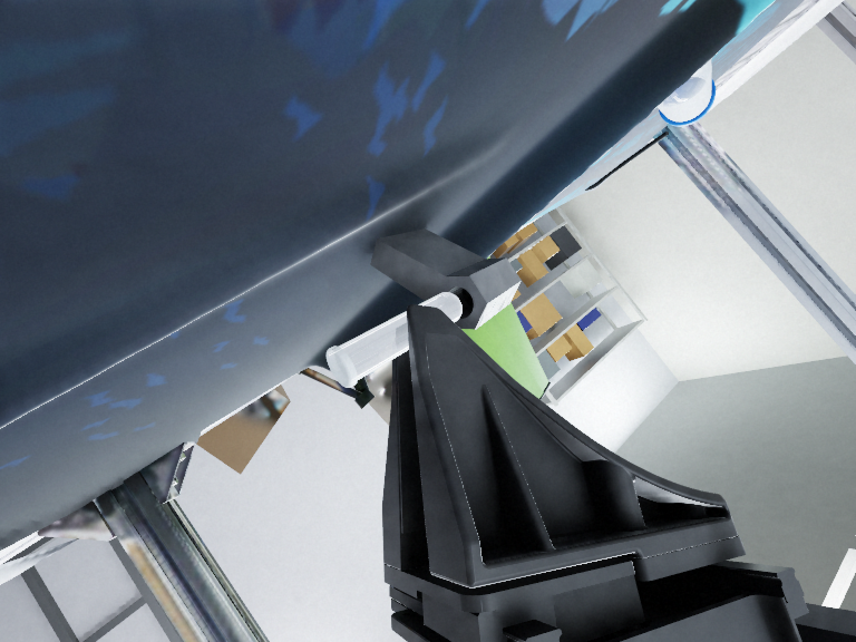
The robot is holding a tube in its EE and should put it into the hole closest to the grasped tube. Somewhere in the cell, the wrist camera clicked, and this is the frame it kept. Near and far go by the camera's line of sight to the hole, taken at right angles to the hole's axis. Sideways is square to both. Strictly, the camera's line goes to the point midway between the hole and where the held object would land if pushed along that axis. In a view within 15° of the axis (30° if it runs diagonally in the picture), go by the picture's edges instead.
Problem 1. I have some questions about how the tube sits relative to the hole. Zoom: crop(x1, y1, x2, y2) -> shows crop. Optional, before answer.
crop(370, 260, 500, 390)
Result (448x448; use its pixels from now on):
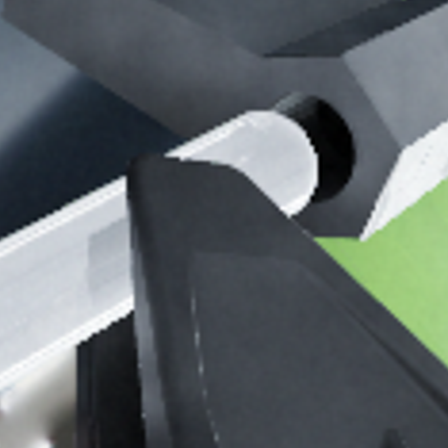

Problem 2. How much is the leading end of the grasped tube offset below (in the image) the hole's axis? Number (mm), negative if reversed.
-0.5

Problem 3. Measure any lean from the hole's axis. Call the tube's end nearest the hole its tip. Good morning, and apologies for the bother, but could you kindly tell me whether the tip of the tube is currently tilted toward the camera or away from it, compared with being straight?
Toward

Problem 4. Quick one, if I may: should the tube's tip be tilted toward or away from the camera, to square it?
Away
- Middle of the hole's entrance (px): x=302, y=148
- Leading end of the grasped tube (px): x=296, y=147
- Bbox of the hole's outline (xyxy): [252, 93, 354, 203]
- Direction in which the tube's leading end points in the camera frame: [0.72, -0.41, 0.56]
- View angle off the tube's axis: 51°
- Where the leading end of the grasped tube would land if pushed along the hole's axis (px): x=301, y=144
